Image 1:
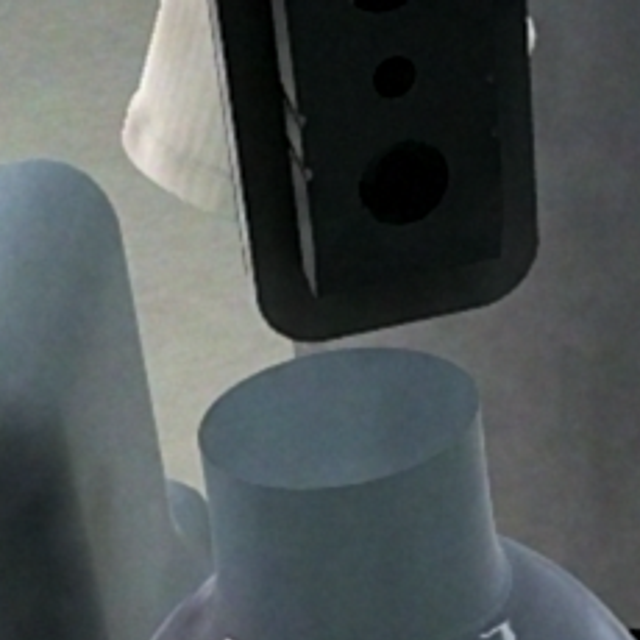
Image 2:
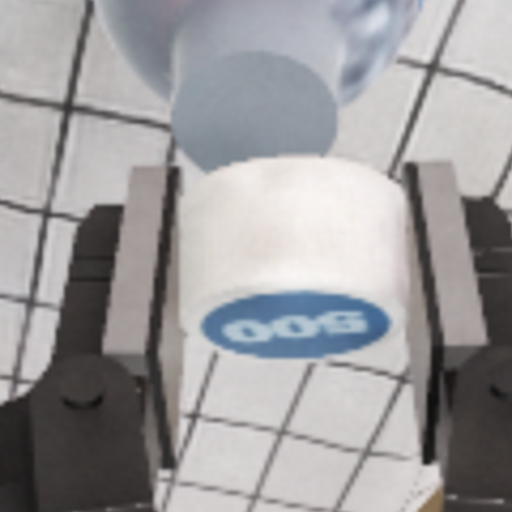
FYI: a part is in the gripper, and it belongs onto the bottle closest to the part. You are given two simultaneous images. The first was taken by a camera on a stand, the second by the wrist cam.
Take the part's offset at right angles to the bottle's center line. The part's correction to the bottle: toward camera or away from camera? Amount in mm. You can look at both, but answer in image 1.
Toward camera, 5.3 mm.
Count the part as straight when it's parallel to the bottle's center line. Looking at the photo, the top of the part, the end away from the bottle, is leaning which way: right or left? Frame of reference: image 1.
right
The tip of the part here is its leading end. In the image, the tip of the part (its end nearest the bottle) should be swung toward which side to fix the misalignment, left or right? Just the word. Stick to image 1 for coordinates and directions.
right
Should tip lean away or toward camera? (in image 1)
away
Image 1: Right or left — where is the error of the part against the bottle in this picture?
Left
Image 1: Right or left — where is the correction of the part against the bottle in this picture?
Right
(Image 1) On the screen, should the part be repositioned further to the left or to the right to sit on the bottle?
It should be repositioned further to the right.
